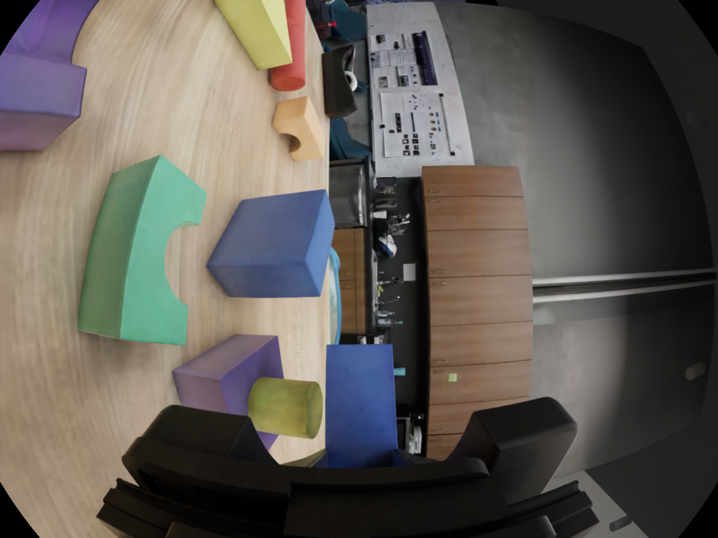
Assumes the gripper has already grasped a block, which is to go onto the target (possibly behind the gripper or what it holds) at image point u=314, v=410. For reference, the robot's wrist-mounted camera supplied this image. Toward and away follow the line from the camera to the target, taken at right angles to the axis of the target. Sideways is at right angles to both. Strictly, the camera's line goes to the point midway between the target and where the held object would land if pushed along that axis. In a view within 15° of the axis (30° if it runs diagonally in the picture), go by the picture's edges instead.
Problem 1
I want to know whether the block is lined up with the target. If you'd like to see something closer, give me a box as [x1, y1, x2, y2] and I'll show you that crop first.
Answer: [260, 320, 460, 520]
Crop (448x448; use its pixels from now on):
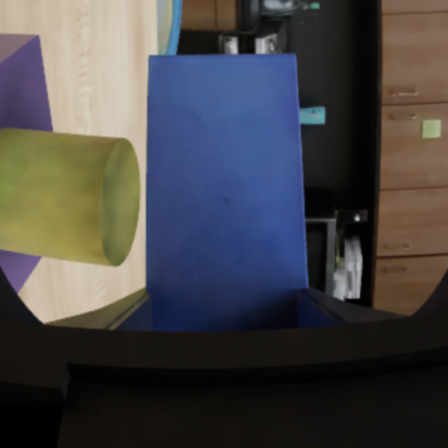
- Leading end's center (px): (159, 212)
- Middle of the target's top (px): (122, 202)
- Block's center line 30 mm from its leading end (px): (265, 210)
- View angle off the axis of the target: 73°
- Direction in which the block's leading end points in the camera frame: [-1.00, 0.01, -0.01]
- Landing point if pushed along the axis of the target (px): (125, 209)
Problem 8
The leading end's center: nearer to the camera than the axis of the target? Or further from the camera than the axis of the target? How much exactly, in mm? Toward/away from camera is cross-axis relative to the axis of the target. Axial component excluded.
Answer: Further, 3.2 mm
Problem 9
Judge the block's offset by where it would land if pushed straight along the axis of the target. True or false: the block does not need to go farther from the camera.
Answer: True
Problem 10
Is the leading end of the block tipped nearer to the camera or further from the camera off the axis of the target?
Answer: Nearer
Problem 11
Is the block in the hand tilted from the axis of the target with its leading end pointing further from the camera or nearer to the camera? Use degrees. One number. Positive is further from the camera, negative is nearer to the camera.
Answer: -9
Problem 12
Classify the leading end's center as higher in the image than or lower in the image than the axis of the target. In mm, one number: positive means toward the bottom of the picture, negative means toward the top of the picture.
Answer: 2.1
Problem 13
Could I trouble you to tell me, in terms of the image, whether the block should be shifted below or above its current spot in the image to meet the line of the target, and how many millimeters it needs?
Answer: Above, 2.1 mm
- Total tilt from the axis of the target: 10°
